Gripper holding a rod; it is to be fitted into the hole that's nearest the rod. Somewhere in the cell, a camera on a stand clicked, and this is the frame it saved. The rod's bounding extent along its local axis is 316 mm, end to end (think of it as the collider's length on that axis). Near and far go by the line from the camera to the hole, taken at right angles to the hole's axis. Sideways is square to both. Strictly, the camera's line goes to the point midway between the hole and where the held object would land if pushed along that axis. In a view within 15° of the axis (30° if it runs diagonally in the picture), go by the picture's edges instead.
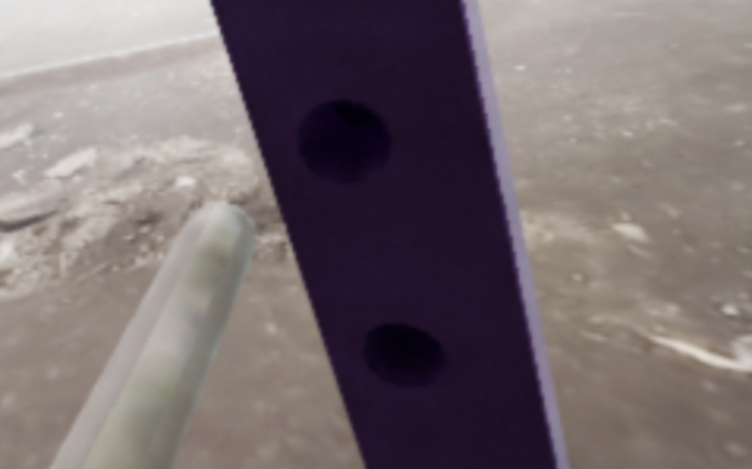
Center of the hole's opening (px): (342, 143)
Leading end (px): (227, 221)
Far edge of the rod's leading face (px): (216, 243)
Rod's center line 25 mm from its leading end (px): (130, 440)
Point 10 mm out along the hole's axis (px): (326, 179)
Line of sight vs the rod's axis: 42°
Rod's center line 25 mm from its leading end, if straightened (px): (101, 412)
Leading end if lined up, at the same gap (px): (297, 244)
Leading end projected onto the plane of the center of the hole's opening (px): (288, 128)

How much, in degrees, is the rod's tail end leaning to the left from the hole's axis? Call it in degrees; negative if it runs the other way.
-6

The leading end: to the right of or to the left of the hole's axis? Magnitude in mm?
Left, 7.3 mm

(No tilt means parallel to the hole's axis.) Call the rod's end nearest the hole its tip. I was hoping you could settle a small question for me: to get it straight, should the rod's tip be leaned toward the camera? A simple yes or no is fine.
No

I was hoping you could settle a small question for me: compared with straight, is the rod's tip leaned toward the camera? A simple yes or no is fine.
Yes
